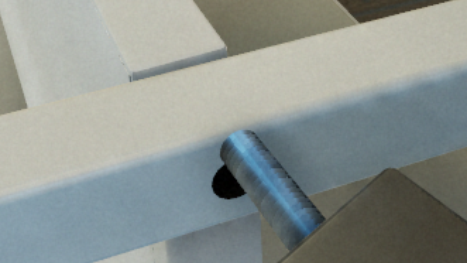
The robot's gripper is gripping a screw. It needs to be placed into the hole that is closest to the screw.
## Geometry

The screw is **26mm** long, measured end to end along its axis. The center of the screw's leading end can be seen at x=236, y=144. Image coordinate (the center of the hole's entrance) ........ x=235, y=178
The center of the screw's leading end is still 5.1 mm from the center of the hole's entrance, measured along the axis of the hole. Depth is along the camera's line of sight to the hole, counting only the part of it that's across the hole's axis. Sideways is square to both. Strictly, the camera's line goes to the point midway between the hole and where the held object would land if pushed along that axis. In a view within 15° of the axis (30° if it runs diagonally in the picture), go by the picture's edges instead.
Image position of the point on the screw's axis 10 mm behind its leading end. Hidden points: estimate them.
x=280, y=201
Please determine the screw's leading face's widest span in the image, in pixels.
42
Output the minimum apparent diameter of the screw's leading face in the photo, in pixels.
30
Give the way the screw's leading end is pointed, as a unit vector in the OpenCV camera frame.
[-0.40, -0.40, 0.82]
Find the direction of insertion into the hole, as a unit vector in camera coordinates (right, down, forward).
[-0.33, -0.44, 0.84]
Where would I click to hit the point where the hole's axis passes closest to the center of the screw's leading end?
x=252, y=206
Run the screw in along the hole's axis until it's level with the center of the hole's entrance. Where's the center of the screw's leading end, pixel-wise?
x=219, y=117
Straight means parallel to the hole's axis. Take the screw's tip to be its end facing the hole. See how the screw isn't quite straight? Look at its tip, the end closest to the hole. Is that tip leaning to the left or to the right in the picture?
Left
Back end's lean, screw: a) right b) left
a
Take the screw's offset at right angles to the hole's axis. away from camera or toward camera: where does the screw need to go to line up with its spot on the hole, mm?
away from camera, 10 mm
